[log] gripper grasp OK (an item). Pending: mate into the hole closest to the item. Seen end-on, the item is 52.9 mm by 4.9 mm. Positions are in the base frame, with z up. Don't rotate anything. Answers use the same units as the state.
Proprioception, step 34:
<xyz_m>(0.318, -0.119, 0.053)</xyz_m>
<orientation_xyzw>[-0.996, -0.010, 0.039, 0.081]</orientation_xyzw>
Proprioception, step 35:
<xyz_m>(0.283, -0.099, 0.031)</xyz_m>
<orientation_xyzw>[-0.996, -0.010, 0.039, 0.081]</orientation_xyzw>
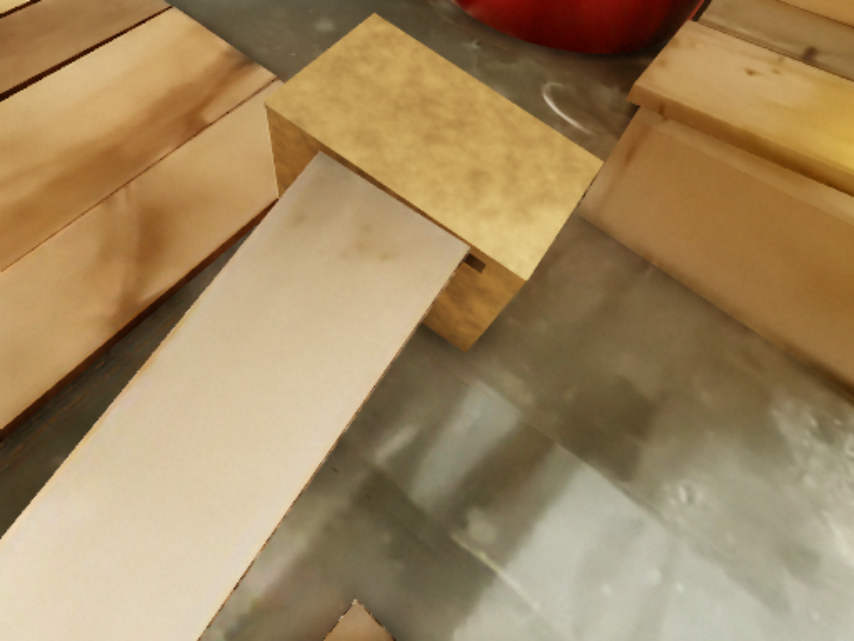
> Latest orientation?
[-0.996, -0.010, 0.039, 0.081]

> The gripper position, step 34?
(0.318, -0.119, 0.053)

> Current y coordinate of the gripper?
-0.099
